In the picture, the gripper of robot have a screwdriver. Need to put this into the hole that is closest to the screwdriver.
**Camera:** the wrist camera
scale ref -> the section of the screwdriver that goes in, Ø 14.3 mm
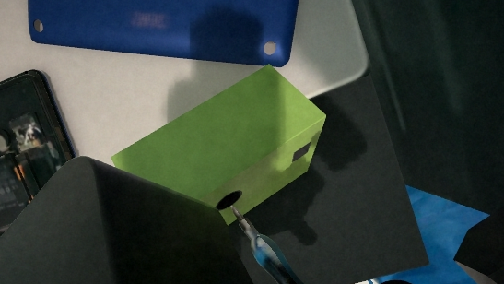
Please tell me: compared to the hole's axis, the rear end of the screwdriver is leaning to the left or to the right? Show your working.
Leading end at (231, 205)
50 mm back along its center line: (286, 278)
If it were straight, that would be at (283, 281)
The difference has a component of 3.5 px to the right
At about 1.91 px/mm, that's 3.5 / 1.91 = 1.8 mm
Its rear end leans asin(1.8 / 50) = 2° that way, so its leading end points to the left
=> right
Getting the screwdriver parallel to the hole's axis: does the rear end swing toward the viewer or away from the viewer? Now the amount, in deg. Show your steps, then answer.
If it were straight, the screwdriver would be seen about 71° from end-on
It's seen about 76° from end-on
Its rear end leans 76 - 71 = 5° away from the viewer, so its leading end points toward the viewer
=> 5° toward
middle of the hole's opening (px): (228, 200)
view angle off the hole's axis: 70°
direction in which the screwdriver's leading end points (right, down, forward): [-0.59, -0.74, 0.31]
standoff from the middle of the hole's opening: 2.7 mm
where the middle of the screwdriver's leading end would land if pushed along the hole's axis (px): (228, 202)
